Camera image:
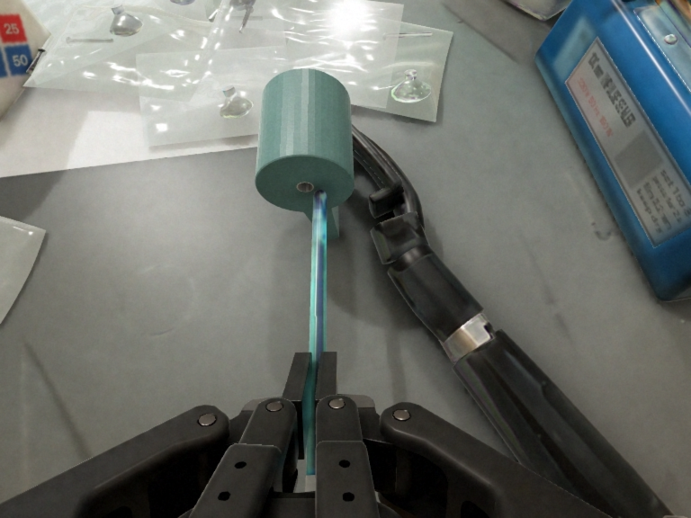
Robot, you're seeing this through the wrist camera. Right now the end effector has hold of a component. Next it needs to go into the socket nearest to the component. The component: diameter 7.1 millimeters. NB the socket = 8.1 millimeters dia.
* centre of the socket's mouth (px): x=305, y=187
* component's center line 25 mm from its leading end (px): x=319, y=231
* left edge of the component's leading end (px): x=313, y=192
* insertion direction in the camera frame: [-0.03, -0.91, 0.41]
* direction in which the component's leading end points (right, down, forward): [-0.02, -0.86, 0.51]

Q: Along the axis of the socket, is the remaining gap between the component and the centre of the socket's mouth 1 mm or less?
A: no
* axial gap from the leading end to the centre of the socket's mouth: 3.1 mm
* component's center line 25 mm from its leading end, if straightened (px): x=320, y=234
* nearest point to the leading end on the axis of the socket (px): x=305, y=191
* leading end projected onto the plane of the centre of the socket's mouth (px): x=320, y=188

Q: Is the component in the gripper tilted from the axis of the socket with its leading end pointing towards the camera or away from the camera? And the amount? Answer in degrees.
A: 6 deg away

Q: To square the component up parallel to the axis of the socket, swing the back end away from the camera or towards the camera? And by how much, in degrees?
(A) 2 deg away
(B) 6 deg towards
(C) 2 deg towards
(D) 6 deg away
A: D
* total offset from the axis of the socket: 7.9 mm
